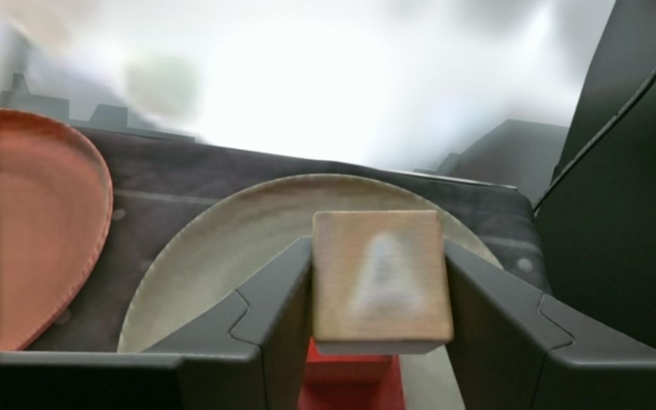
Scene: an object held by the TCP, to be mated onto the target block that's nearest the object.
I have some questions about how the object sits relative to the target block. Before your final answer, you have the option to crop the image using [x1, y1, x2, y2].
[220, 100, 530, 410]
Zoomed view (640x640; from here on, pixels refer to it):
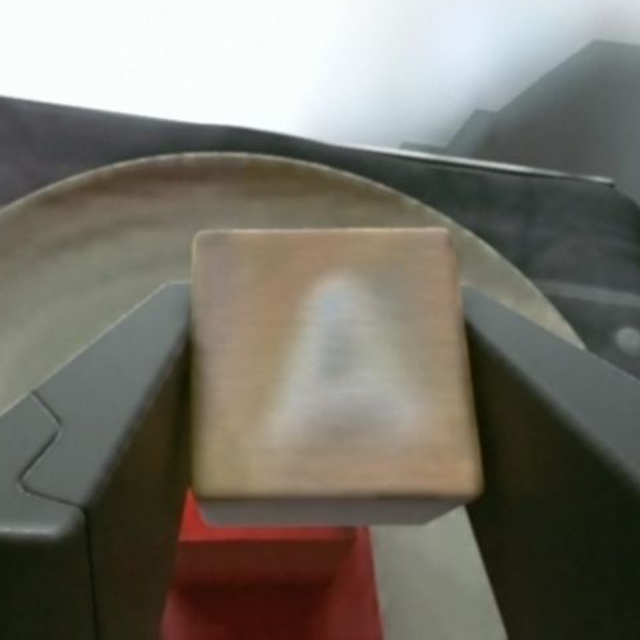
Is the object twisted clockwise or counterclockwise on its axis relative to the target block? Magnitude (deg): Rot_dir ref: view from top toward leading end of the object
clockwise, 1°
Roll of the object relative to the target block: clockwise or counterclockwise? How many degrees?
clockwise, 1°
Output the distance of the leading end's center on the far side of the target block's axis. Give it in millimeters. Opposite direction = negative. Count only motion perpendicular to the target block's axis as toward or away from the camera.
-6
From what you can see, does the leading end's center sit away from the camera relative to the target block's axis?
no
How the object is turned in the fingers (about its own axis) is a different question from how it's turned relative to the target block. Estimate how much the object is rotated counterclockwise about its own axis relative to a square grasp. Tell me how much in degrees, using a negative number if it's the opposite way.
1
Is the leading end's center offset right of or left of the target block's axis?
right
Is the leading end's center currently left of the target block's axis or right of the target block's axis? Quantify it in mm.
right, 6 mm
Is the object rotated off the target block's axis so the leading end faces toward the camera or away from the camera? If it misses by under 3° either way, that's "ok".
away
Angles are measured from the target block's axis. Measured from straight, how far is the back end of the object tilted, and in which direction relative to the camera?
13°, toward the camera
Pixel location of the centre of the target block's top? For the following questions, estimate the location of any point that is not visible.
(260, 448)
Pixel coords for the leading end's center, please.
(311, 412)
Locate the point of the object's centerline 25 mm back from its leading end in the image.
(326, 363)
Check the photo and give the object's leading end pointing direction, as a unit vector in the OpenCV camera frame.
[0.02, 0.42, 0.91]
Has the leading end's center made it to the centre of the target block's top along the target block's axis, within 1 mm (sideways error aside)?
no
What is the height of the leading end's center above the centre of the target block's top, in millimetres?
31 mm
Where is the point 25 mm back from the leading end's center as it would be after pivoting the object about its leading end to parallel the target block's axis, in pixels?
(342, 318)
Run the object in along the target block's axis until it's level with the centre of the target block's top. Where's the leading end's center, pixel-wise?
(284, 491)
